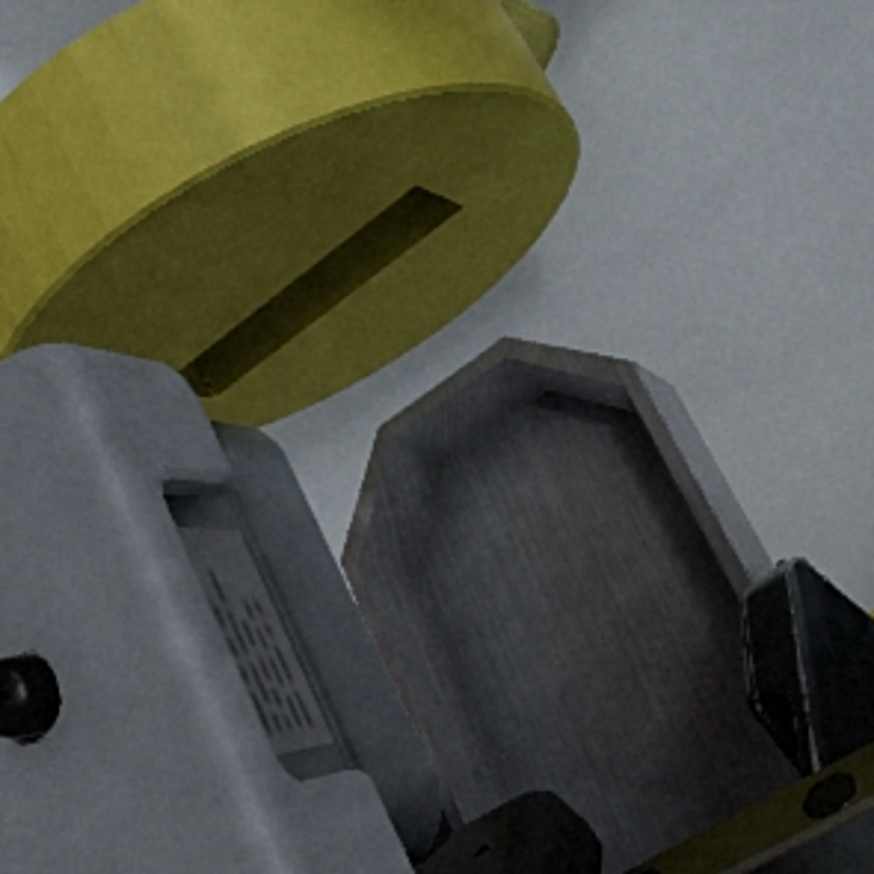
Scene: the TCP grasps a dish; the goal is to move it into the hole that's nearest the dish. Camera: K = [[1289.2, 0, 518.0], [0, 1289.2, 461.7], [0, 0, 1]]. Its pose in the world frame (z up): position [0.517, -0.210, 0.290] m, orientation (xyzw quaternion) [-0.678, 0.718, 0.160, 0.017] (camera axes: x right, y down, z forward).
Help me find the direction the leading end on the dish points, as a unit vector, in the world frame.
[0.77, 0.46, -0.44]
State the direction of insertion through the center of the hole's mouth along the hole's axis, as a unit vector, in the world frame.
[0.83, 0.50, -0.25]
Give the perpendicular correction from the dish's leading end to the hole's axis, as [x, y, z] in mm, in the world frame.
[-8.1, 14.7, 2.3]
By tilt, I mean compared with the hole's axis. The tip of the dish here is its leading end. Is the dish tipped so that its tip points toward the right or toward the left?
Its tip points toward the right.
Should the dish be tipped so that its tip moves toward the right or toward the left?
Its tip should move toward the left.
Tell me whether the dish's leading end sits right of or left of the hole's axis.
Right
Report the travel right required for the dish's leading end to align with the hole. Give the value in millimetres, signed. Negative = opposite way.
-16.5
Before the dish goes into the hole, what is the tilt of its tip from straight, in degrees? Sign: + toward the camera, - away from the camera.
-11°
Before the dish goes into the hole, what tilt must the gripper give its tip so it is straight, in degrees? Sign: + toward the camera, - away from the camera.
+11°
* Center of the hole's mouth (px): (307, 300)
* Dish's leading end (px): (466, 393)
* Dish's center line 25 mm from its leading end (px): (524, 514)
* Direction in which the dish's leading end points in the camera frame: [-0.40, -0.83, 0.38]
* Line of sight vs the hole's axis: 68°
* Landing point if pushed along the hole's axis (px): (382, 248)
